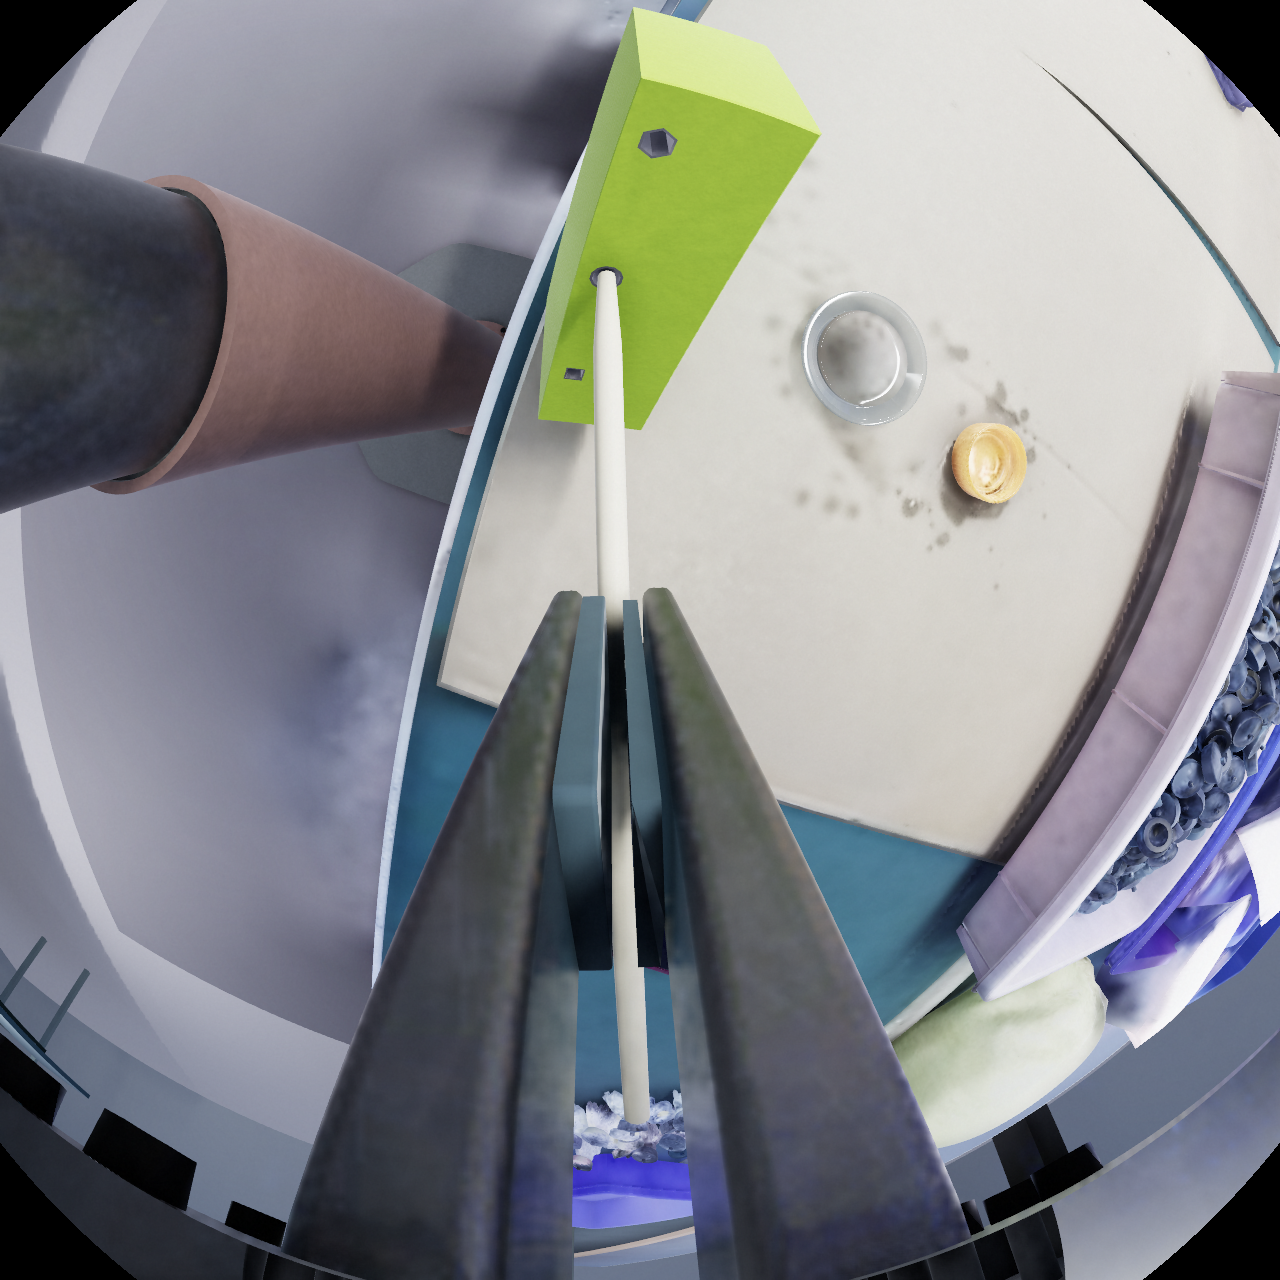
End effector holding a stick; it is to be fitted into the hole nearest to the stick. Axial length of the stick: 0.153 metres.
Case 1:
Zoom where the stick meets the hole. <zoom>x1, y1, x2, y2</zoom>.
<zoom>510, 220, 680, 390</zoom>
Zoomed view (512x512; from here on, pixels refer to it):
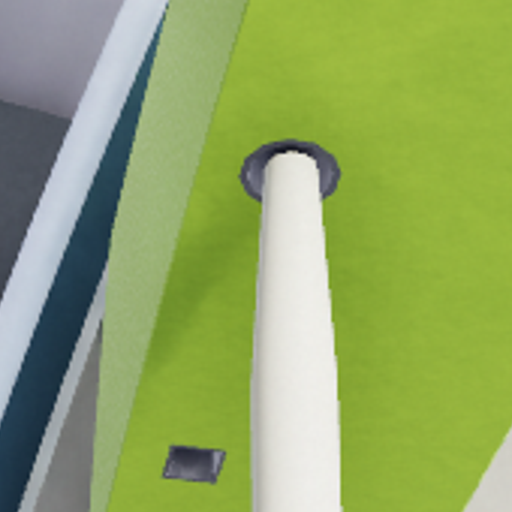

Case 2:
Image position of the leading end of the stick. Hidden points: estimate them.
[290, 164]

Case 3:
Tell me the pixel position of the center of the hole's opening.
[290, 175]

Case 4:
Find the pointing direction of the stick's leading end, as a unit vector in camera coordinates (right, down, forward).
[-0.04, -0.99, 0.11]

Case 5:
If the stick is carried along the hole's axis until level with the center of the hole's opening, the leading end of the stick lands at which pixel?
[290, 130]

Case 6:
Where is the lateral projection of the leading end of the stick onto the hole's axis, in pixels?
[290, 209]

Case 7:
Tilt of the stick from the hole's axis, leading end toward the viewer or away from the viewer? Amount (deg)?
Toward, 5.0 deg

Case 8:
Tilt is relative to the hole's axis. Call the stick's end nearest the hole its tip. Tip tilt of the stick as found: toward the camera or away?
As found, the tip is tilted 5.0° toward the camera.

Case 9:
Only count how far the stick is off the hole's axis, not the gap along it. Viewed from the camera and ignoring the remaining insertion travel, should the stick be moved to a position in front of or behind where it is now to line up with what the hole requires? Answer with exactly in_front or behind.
behind

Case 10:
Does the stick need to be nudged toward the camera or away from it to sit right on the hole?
Away from it

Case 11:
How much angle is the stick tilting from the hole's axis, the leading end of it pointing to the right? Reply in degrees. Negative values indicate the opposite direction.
-0.5

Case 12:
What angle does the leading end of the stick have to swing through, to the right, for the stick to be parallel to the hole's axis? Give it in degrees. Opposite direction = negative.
+0.5
